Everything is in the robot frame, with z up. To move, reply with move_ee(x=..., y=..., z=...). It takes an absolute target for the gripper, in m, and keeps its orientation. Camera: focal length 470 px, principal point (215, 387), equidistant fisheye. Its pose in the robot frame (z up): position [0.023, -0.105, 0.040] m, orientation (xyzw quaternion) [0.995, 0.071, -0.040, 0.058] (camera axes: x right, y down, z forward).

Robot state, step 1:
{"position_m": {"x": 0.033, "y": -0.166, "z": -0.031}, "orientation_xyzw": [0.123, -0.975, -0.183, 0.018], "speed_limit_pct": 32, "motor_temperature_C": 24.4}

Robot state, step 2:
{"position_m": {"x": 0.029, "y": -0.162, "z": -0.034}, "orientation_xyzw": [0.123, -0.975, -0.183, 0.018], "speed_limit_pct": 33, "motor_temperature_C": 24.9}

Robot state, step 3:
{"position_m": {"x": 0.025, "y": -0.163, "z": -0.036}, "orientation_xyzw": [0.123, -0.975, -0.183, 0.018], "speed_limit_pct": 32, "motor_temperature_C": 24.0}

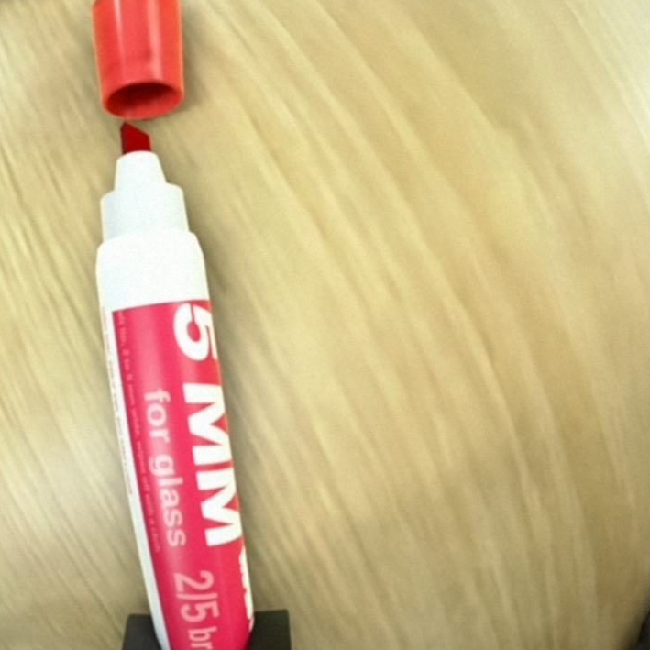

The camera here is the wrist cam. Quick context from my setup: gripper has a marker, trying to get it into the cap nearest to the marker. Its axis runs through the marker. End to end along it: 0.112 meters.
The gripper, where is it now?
{"x": 0.025, "y": -0.163, "z": -0.036}
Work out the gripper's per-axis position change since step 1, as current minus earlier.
{"x": -0.008, "y": 0.003, "z": -0.005}
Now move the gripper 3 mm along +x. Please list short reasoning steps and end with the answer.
Now at {"x": 0.025, "y": -0.163, "z": -0.036}
Move by {"x": 0.003, "y": 0.000, "z": 0.000}
x: 0.025 + 0.003 = 0.028
y: -0.163 + 0.000 = -0.163
z: -0.036 + 0.000 = -0.036
Answer: move_ee(x=0.028, y=-0.163, z=-0.036)
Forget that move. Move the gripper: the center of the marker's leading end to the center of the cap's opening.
move_ee(x=0.024, y=-0.154, z=-0.044)
